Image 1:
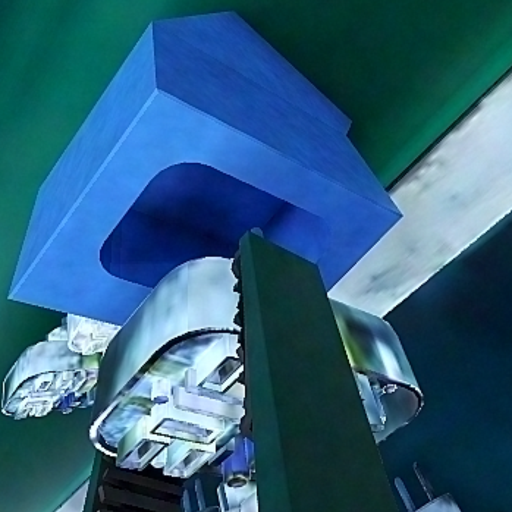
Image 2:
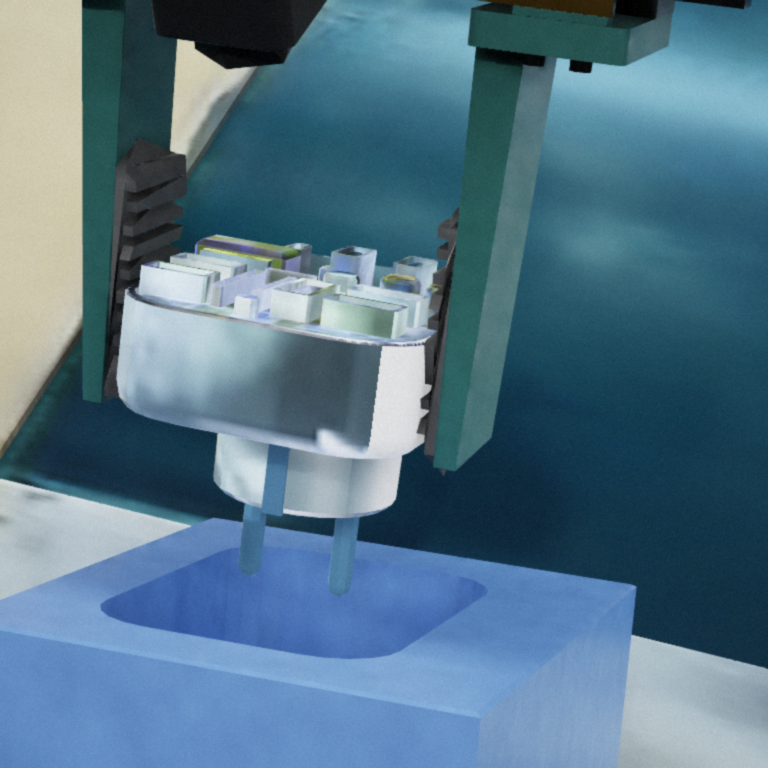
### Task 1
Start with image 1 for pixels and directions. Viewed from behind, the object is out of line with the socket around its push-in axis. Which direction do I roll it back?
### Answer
Clockwise
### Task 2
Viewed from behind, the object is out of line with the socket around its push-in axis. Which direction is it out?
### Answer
Counterclockwise
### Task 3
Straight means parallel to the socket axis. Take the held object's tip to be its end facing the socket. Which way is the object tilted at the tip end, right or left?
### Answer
Right
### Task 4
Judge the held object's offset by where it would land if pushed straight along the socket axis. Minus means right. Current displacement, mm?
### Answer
-6.6 mm
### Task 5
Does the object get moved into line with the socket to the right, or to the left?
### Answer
left
